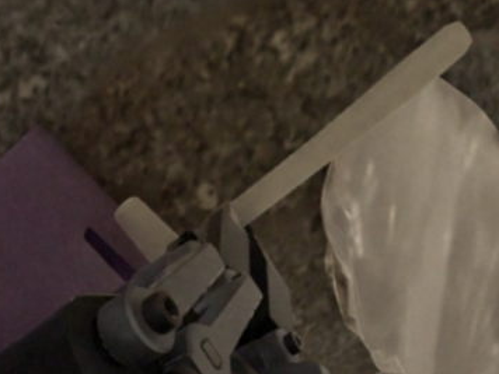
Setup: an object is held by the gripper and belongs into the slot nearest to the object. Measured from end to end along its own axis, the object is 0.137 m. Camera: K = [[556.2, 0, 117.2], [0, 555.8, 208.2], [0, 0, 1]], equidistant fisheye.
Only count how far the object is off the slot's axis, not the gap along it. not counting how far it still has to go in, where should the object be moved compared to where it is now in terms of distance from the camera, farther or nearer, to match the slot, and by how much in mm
nearer, 11 mm

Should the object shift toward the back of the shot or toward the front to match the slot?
Toward the front

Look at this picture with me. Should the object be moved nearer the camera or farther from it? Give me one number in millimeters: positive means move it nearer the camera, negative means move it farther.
+11 mm
